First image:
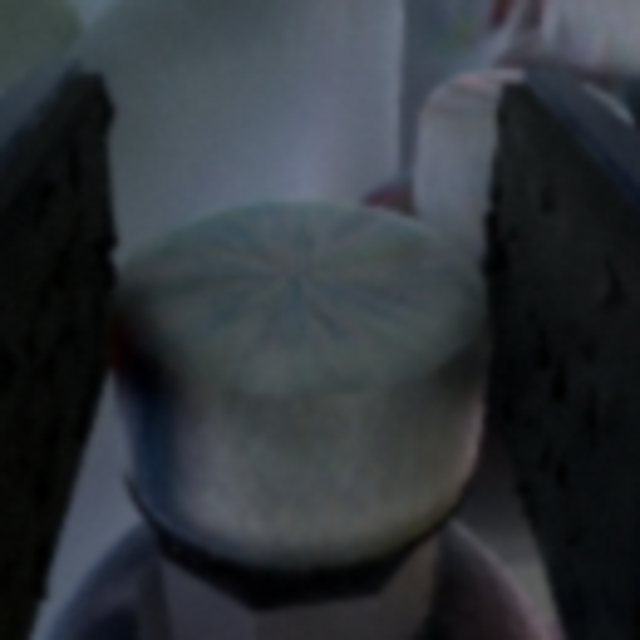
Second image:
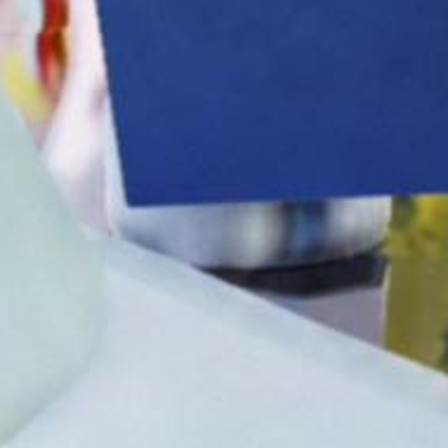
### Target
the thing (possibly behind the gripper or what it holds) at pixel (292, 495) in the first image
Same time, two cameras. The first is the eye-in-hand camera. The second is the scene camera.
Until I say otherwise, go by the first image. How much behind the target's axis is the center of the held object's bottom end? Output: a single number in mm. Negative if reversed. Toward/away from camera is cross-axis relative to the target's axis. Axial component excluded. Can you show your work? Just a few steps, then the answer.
The first image: leading end at [297, 448], target at [292, 495]
The second image: leading end at [246, 231], target at [273, 257]
Let g be the gap along the axis, d the offset away from the first image's camera, and s the offset to the right in the first image
s ≈ 0.5 mm
In the first image it looks 4.2 mm out along the axis: 0.68 g + 0.74 d = 4.2
In the second image it looks -3.3 mm across the axis (right is positive): -0.96 d + 0.29 s = -3.3
Solving: g = 2.3 mm, d = 3.6 mm
Answer: 3.6

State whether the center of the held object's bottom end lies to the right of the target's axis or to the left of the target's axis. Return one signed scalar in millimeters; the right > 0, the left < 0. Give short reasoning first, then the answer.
Leading end at [297, 448], target at [292, 495]
Gap along the axis ≈ 2.3 mm
Pushed straight on, it lands at [298, 466]
Its miss has a component of 5.9 px to the right
Scale that way ≈ 11.0 px/mm
Offset = 5.9 / 11.0 = 0.5 mm
Answer: 0.5

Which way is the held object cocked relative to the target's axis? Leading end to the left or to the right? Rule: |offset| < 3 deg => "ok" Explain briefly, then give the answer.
Leading end at [297, 448]
10 mm back along its center line: [298, 359]
If it were straight, that would be at [296, 365]
The difference has a component of 2.1 px to the right
At about 11.79 px/mm, that's 2.1 / 11.79 = 0.2 mm
Its top leans asin(0.2 / 10) = 1° that way, so its leading end points to the left
Answer: ok

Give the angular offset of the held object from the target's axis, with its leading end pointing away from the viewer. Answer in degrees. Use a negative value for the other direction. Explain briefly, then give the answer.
Leading end at [297, 448]
10 mm back along its center line: [298, 359]
If it were straight, that would be at [296, 365]
The difference has a component of 6.4 px away from the viewer
At about 7.63 px/mm, that's 6.4 / 7.63 = 0.8 mm
Its top leans asin(0.8 / 10) = 5° that way, so its leading end points toward the viewer
Answer: -5
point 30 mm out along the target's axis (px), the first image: [286, 211]
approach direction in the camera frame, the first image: [0.02, 0.78, 0.62]
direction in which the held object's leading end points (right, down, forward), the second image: [0.06, 0.98, 0.17]
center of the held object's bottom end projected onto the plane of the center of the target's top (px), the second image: [245, 250]

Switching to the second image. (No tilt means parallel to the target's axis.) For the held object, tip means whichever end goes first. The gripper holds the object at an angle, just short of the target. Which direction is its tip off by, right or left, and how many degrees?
Right, 4 degrees

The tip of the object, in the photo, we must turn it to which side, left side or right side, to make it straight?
left

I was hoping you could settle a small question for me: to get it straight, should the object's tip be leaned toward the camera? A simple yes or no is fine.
No

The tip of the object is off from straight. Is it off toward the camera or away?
toward
